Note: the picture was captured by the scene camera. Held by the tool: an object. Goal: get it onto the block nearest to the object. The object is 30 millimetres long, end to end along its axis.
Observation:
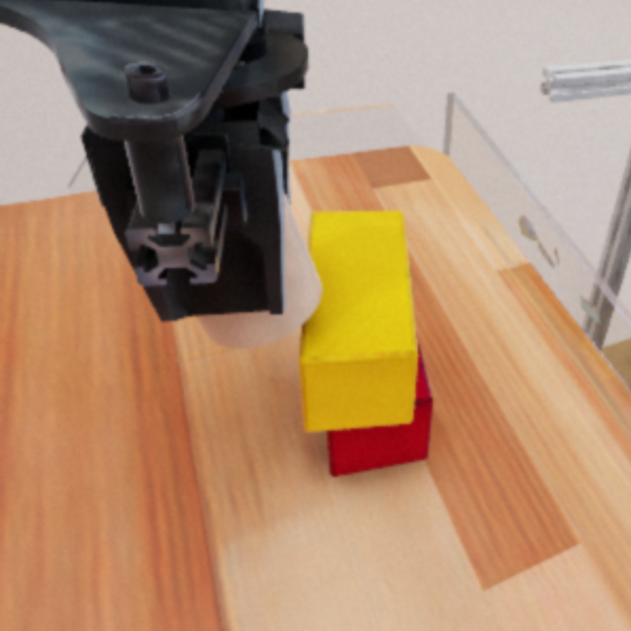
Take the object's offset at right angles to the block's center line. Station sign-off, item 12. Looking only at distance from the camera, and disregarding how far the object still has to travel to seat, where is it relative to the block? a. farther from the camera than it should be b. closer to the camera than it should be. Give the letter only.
b
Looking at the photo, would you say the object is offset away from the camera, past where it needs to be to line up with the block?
No
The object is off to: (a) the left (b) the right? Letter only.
a
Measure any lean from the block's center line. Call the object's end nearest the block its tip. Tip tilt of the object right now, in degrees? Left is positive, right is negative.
-14°
